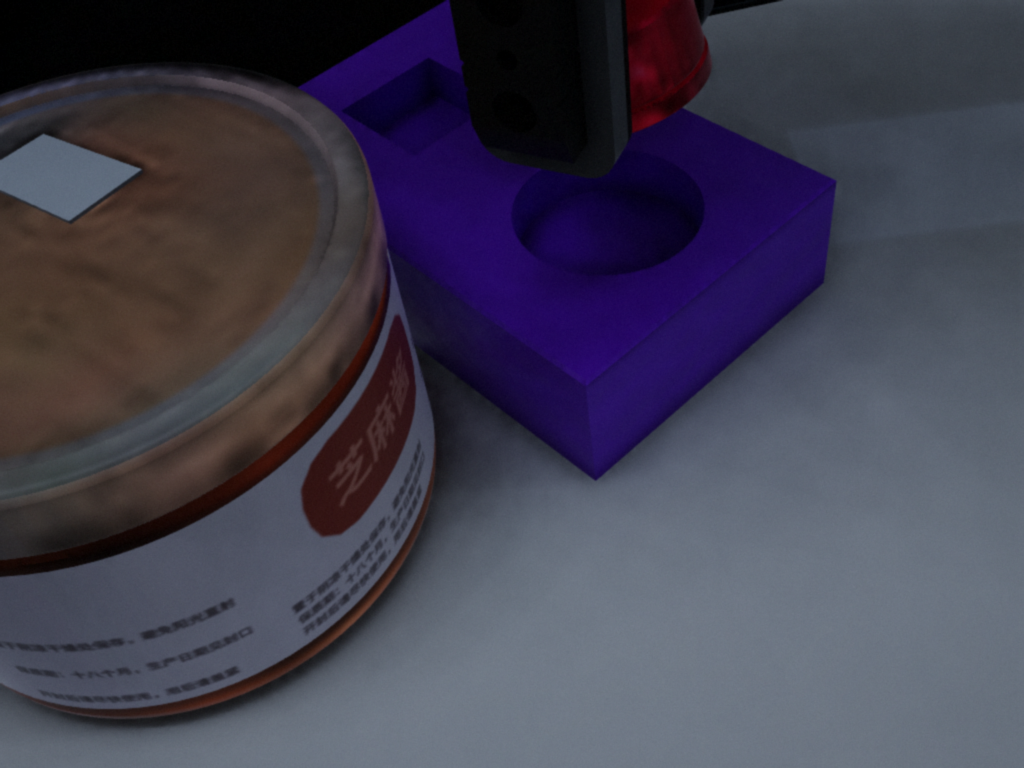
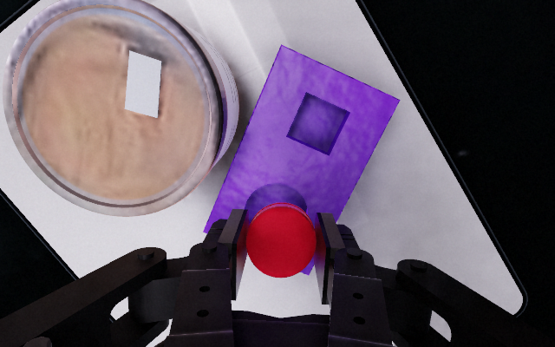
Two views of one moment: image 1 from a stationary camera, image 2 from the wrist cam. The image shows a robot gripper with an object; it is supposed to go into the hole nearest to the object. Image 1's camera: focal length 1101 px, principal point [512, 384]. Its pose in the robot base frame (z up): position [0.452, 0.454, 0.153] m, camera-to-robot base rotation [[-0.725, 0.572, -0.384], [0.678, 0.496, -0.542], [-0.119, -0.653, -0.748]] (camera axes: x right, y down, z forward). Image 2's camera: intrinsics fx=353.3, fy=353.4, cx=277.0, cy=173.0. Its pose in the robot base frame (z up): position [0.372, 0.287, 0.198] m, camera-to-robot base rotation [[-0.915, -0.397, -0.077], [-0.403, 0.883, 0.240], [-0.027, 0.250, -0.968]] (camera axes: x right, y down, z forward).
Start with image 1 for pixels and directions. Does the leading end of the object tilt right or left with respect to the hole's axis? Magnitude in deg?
Right, 13 deg
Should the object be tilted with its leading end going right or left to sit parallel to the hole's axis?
Left
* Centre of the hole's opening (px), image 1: [606, 208]
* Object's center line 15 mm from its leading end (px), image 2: [280, 243]
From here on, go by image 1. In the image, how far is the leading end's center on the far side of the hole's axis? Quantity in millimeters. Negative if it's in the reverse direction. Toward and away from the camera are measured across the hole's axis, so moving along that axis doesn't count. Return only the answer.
2
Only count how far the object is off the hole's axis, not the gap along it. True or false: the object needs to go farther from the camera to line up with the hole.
False
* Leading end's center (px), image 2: [281, 236]
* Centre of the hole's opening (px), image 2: [275, 214]
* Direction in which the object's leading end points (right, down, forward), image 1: [0.33, 0.69, 0.64]
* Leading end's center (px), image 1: [616, 87]
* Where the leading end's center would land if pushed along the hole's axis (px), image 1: [622, 198]
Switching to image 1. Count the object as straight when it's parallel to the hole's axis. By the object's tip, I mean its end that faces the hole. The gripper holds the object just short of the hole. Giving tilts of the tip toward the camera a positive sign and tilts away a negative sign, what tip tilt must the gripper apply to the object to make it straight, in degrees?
-6°
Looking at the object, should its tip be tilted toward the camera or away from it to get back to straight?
away
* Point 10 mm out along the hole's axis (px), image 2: [275, 221]
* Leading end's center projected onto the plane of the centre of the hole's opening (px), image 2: [281, 217]
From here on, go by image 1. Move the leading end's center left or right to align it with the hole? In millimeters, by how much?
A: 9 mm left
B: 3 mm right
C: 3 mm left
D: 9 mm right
C
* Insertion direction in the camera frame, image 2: [0.03, -0.25, 0.97]
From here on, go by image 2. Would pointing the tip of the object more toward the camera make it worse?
No
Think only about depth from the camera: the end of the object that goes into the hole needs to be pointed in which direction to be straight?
Toward the camera
